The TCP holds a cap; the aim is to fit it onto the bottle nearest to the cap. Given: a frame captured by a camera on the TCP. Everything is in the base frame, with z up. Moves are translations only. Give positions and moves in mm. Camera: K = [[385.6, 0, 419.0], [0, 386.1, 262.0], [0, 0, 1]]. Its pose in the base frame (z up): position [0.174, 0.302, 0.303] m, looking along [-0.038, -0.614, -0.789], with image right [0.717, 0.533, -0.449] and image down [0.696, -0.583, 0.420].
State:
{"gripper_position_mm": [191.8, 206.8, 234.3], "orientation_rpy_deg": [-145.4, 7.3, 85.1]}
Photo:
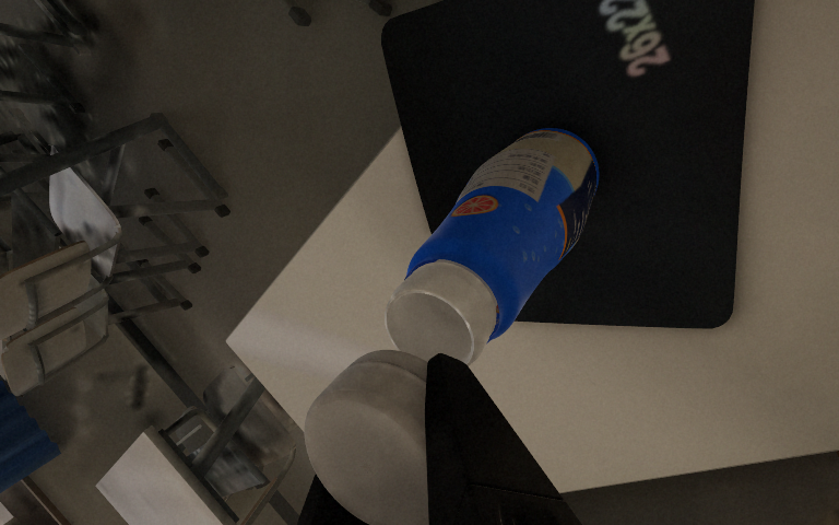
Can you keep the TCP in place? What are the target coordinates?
[191.8, 206.8, 234.3]
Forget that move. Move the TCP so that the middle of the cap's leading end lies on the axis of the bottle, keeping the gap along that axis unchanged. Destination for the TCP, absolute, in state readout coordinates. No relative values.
[182.1, 213.1, 234.3]
